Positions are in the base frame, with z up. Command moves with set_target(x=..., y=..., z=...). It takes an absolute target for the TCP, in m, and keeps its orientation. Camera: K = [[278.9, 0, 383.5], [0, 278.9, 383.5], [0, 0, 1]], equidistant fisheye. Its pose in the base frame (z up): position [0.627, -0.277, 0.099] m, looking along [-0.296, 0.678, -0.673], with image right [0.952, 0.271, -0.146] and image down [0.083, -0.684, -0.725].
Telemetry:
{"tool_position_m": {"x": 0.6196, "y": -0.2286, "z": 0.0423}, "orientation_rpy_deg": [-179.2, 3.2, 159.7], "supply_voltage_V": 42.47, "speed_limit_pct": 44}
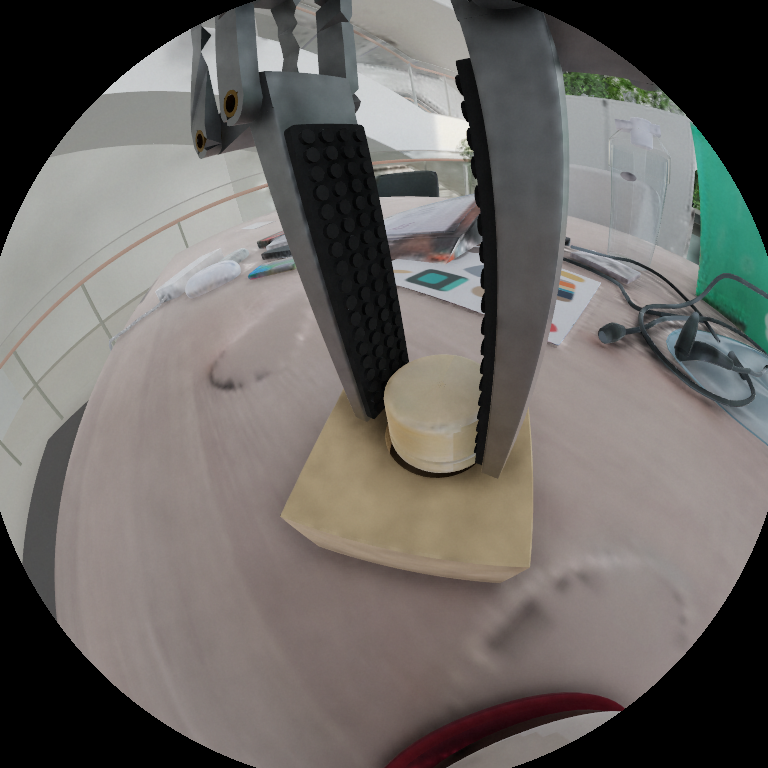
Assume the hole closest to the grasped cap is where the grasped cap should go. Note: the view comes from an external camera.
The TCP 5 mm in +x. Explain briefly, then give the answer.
Now at {"x": 0.6196, "y": -0.2286, "z": 0.0423}
Move by {"x": 0.0050, "y": 0.0000, "z": 0.0000}
x: 0.6196 + 0.0050 = 0.6246
y: -0.2286 + 0.0000 = -0.2286
z: 0.0423 + 0.0000 = 0.0423
Answer: set_target(x=0.6246, y=-0.2286, z=0.0423)
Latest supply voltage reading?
42.47 V
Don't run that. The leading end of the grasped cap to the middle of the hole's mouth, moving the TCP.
set_target(x=0.6180, y=-0.2283, z=0.0410)
